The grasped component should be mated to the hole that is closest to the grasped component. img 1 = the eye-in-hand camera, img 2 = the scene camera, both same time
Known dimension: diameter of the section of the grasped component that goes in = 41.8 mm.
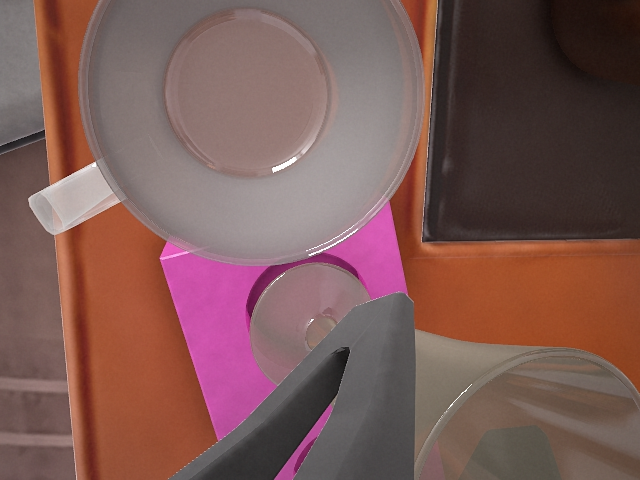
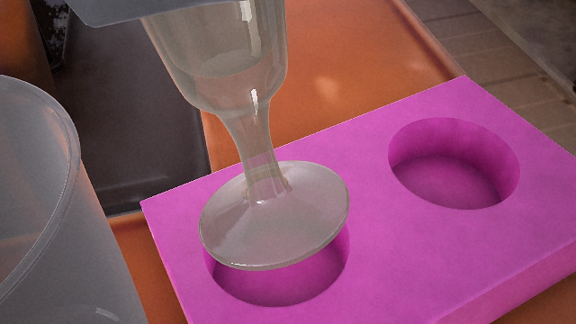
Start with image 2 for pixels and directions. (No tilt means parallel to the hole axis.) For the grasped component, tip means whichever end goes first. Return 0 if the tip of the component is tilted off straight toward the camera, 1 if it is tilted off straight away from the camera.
0

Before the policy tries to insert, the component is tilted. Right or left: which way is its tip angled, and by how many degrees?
Right, 11 degrees

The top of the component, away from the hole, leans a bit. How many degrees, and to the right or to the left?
11° to the left

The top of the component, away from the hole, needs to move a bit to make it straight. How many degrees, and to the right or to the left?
11° to the right
